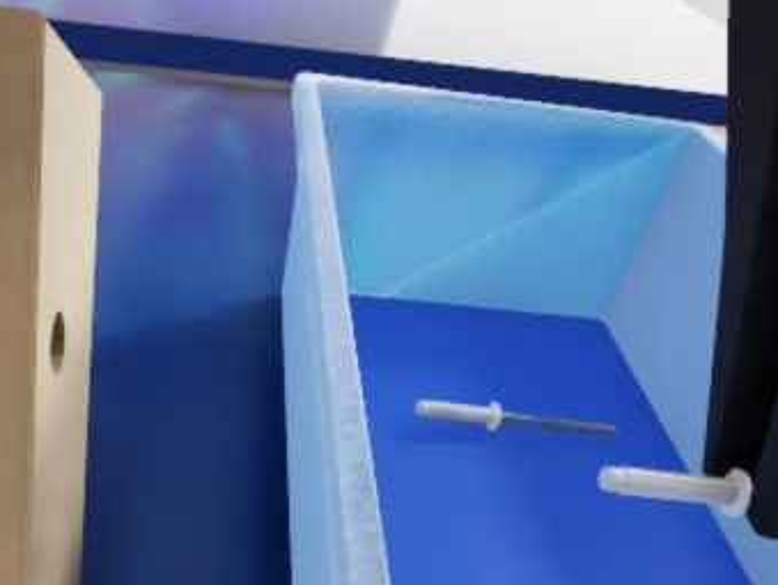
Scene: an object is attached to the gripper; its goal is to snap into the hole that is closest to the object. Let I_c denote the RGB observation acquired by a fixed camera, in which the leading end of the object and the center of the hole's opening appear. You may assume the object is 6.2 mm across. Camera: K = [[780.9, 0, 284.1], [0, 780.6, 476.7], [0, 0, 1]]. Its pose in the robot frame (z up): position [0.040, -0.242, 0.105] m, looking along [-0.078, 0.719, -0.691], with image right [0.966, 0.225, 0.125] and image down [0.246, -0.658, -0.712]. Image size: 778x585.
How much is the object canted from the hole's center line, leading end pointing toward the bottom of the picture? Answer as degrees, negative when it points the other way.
-1.1
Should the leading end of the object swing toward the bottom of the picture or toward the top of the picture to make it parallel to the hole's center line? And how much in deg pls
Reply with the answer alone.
1.1 deg down
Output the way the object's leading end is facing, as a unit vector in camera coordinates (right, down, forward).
[-0.99, -0.11, -0.09]
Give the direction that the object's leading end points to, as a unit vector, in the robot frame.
[-0.98, -0.22, 0.01]
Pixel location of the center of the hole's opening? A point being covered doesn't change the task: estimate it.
(57, 344)
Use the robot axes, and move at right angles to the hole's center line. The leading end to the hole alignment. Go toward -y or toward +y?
+y
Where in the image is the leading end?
(599, 477)
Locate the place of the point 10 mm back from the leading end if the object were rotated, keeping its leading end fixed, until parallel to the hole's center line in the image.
(676, 484)
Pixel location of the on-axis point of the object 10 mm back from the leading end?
(676, 486)
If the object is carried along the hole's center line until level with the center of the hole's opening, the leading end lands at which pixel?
(49, 427)
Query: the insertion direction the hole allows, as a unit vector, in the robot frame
[-0.97, -0.23, 0.00]
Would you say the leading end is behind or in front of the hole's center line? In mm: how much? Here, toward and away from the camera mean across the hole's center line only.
1.6 mm in front
